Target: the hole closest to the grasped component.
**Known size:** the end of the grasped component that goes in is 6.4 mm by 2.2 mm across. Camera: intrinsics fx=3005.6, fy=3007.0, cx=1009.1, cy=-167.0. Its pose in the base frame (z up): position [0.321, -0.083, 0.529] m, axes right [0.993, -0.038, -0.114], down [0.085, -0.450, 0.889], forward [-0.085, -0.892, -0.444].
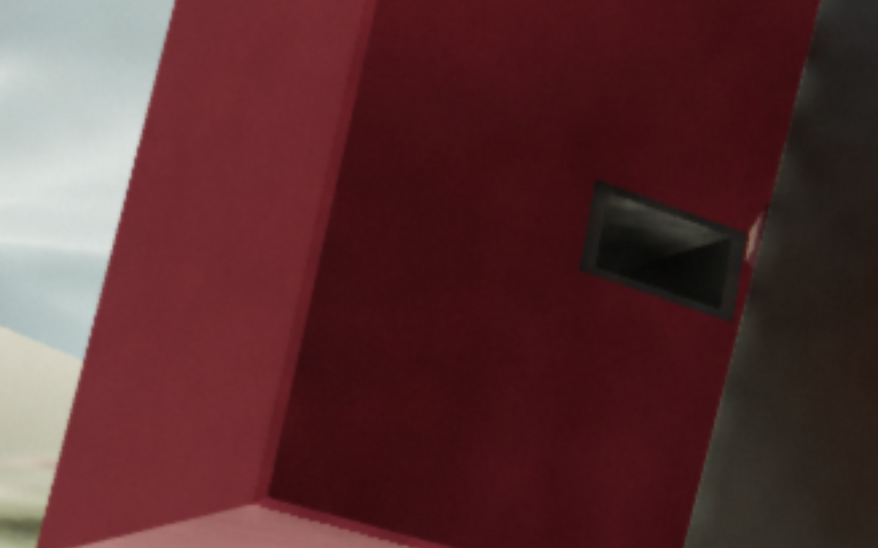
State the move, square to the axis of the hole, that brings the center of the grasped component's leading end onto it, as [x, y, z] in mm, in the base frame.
[-0.7, 0.7, -1.8]

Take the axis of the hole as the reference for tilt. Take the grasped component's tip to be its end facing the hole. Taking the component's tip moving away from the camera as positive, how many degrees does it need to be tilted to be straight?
21°

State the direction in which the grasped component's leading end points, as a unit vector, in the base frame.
[-0.87, -0.47, 0.16]

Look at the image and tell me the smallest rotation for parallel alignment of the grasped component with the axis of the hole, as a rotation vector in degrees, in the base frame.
[7, -6, 19]

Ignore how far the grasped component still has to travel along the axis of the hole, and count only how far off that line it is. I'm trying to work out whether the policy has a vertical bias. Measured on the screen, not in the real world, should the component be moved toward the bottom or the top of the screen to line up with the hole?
Top

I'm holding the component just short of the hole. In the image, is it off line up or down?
down

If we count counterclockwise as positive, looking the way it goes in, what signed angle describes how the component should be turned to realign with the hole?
11°

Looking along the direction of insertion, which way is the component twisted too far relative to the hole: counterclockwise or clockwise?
clockwise
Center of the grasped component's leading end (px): [764, 261]
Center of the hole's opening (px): [664, 251]
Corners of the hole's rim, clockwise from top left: [608, 192], [731, 236], [720, 309], [595, 266]
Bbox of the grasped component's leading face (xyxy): [733, 218, 794, 303]
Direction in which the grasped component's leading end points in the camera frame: [-0.86, 0.28, 0.42]
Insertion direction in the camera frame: [-0.65, 0.27, 0.71]

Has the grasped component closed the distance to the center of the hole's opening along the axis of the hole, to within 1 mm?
No
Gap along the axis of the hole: 8.7 mm
